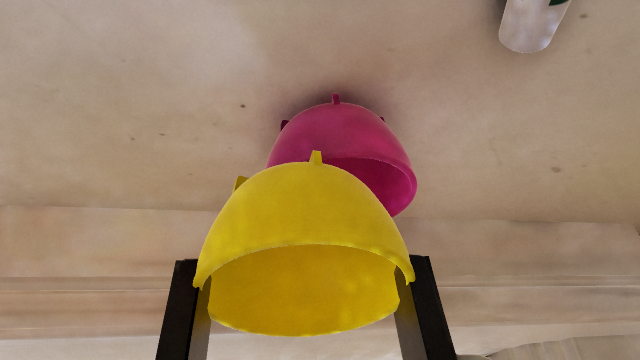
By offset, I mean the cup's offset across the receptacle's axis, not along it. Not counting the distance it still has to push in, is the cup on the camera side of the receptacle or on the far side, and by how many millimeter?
On the camera side, 21.0 mm.

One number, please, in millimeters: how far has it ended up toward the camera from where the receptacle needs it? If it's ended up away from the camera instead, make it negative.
+21.0 mm

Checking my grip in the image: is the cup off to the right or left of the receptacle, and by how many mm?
Left, 13.2 mm

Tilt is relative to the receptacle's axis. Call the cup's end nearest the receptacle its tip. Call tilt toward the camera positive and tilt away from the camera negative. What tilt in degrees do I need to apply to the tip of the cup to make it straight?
+8°

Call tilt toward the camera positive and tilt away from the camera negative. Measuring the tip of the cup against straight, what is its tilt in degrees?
-8°

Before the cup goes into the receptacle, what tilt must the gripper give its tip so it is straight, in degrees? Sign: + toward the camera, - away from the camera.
+8°
